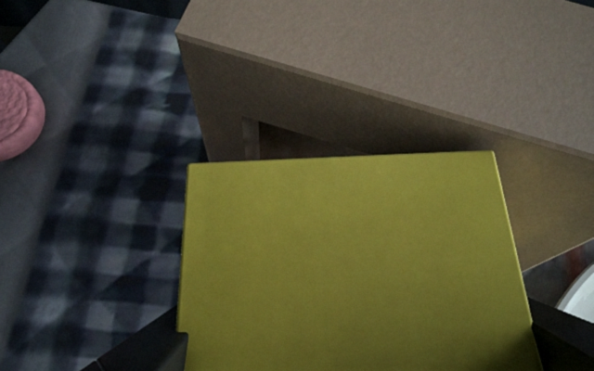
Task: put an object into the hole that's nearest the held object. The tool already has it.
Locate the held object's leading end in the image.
(334, 213)

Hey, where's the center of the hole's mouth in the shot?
(345, 199)

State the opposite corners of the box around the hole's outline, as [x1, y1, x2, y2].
[241, 115, 491, 257]

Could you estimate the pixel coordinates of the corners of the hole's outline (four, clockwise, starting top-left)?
(241, 115), (491, 191), (417, 257), (250, 205)

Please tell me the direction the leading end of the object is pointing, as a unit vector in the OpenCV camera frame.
[-0.03, -0.91, 0.42]

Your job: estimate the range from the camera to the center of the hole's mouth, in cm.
14.2 cm

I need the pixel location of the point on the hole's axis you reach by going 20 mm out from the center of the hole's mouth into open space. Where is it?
(326, 265)

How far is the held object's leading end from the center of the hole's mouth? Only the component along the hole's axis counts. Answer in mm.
11 mm

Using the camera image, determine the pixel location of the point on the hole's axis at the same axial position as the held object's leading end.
(334, 236)

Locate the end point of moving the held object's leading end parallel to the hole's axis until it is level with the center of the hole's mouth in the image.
(346, 172)

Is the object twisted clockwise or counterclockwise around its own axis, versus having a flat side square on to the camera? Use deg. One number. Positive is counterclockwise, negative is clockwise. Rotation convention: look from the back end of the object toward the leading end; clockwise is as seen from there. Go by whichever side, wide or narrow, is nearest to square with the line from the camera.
-3.4

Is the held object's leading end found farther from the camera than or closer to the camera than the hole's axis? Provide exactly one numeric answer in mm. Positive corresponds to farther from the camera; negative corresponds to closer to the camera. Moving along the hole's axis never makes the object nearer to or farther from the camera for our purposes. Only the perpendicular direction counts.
-17

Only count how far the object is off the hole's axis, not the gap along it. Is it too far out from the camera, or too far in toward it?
Too far in toward the camera, 17 mm.

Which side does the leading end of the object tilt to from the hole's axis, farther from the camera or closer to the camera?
Farther

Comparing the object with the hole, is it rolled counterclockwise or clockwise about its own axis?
Counterclockwise

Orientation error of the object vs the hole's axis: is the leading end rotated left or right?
Left

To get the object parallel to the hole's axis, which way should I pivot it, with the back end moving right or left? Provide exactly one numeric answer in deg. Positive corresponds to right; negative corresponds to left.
-19.2
